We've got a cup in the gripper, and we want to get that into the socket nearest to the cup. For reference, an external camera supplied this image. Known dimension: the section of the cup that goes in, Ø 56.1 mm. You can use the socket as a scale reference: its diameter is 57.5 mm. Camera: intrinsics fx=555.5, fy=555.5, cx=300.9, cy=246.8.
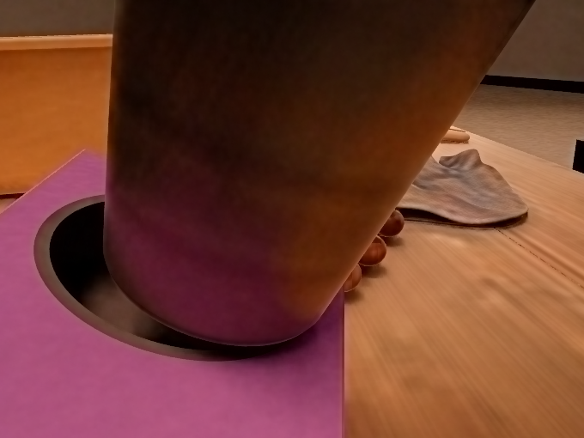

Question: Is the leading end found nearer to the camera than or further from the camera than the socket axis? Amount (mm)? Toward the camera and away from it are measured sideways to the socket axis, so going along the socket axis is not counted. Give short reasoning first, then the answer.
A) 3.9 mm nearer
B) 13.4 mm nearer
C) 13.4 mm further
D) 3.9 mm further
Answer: Leading end at (217, 273), socket at (181, 263)
Gap along the axis ≈ 3.1 mm
Pushed straight in, it lands at (213, 283)
Its miss has a component of 9.3 px nearer to the camera
Scale that way ≈ 2.37 px/mm
Offset = 9.3 / 2.37 = 3.9 mm
=> A
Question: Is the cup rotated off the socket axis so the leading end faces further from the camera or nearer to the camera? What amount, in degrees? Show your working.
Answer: Leading end at (217, 273)
50 mm back along its center line: (290, 62)
If it were straight, that would be at (294, 63)
The difference has a component of 0.5 px nearer to the camera
At about 1.04 px/mm, that's 0.5 / 1.04 = 0.5 mm
Its back end leans asin(0.5 / 50) = 1° that way, so its leading end points further from the camera
=> 1 degree further
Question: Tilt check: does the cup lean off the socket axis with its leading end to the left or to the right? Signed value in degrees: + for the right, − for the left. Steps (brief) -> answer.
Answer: Leading end at (217, 273)
50 mm back along its center line: (290, 62)
If it were straight, that would be at (294, 63)
The difference has a component of 4.8 px to the left
At about 5.36 px/mm, that's 4.8 / 5.36 = 0.9 mm
Its back end leans asin(0.9 / 50) = 1° that way, so its leading end points to the right
=> 1
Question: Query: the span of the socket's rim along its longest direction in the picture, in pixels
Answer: 253
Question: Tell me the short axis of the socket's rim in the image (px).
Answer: 139
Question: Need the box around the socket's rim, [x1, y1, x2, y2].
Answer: [50, 199, 295, 349]
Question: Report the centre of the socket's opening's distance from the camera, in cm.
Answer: 13.4 cm
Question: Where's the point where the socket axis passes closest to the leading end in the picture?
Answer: (185, 253)
